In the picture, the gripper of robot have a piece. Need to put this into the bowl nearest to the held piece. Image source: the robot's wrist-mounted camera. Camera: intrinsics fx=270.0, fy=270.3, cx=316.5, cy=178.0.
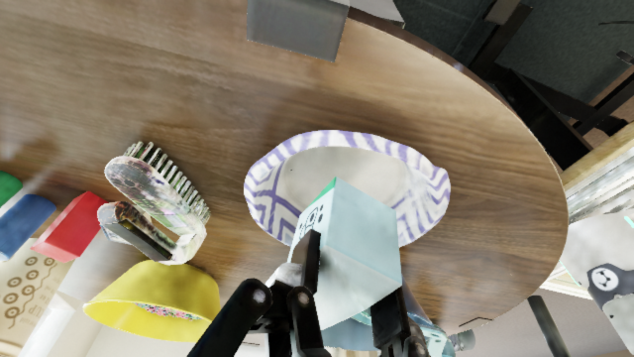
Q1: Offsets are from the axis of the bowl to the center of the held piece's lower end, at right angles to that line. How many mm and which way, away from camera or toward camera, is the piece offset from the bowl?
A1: 7 mm toward the camera.
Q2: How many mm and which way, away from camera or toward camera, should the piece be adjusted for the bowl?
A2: 7 mm away from the camera.
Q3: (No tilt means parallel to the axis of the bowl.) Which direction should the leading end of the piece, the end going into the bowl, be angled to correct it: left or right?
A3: left
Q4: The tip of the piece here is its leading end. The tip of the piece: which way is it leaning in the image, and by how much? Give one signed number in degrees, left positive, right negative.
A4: -5°
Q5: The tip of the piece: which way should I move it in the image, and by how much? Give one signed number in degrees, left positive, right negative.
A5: 5°
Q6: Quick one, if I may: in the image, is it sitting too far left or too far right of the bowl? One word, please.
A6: right
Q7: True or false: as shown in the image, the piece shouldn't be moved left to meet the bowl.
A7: False
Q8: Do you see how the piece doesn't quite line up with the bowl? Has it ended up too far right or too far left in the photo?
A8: It's ended up too far right.
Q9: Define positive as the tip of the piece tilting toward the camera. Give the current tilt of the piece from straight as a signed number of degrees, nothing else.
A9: -4
